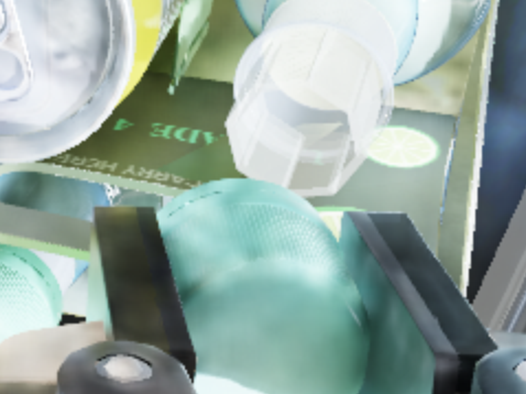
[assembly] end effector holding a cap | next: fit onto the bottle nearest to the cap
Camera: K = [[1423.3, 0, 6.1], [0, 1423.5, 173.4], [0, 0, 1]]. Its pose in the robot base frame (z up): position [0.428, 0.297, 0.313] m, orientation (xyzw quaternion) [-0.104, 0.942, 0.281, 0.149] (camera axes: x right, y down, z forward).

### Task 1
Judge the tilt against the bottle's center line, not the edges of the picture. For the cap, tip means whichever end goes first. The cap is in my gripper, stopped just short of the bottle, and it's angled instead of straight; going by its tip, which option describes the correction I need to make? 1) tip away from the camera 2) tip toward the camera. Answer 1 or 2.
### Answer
2

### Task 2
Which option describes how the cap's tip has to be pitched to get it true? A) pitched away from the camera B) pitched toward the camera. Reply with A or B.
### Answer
B

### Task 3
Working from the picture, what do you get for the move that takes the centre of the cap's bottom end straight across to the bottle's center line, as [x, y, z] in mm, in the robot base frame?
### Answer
[-1.5, 2.5, 0.0]

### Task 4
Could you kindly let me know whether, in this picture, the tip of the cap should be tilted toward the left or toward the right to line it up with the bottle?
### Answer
The tip should be tilted toward the right.

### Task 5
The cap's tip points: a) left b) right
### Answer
a

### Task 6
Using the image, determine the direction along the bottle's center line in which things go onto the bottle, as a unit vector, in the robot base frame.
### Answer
[0.00, 0.00, -1.00]

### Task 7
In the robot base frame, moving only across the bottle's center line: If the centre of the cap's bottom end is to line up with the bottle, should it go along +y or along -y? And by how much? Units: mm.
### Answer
+y, 2.5 mm

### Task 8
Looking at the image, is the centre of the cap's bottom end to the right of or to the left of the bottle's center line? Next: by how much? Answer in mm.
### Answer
left, 1.7 mm

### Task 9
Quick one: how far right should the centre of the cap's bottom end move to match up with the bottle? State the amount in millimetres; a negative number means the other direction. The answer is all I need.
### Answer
1.7

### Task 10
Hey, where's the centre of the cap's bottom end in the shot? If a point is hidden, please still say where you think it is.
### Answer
(232, 268)

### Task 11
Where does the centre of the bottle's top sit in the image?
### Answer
(295, 140)

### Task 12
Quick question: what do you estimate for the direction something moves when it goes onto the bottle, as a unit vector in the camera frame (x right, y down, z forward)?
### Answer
[0.34, -0.50, 0.80]

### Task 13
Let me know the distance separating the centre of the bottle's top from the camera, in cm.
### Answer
21.2 cm

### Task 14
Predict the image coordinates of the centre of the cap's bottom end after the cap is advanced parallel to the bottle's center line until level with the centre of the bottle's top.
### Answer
(288, 122)

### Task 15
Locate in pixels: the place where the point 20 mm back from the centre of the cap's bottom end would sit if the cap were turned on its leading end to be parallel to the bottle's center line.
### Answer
(194, 366)
